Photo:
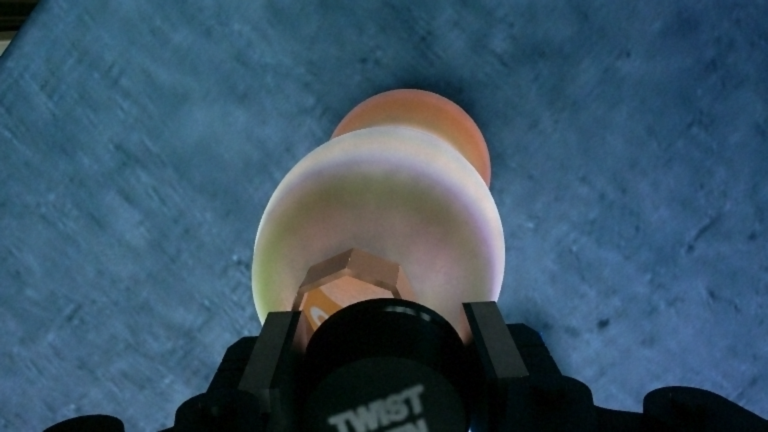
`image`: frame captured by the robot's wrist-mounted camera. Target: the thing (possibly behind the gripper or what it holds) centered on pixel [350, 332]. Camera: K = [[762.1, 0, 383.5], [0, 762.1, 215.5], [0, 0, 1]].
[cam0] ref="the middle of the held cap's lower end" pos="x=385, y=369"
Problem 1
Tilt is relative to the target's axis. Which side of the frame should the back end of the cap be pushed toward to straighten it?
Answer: Left
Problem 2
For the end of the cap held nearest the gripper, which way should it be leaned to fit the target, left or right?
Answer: left
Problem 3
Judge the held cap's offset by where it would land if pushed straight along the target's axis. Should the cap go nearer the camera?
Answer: Yes
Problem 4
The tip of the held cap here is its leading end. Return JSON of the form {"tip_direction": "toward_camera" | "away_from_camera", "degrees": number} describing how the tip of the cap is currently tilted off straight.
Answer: {"tip_direction": "toward_camera", "degrees": 8}
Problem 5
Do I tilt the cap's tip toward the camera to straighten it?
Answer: No.
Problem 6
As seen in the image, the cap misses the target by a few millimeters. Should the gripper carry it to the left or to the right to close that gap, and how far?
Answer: To the left, 8.4 mm
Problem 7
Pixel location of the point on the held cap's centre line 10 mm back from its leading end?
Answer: x=386, y=401
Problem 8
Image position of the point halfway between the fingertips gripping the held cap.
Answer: x=384, y=363
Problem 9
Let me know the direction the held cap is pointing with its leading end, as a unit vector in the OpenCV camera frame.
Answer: [-0.01, -0.40, 0.92]
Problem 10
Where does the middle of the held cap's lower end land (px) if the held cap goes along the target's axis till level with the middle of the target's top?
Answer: x=386, y=361
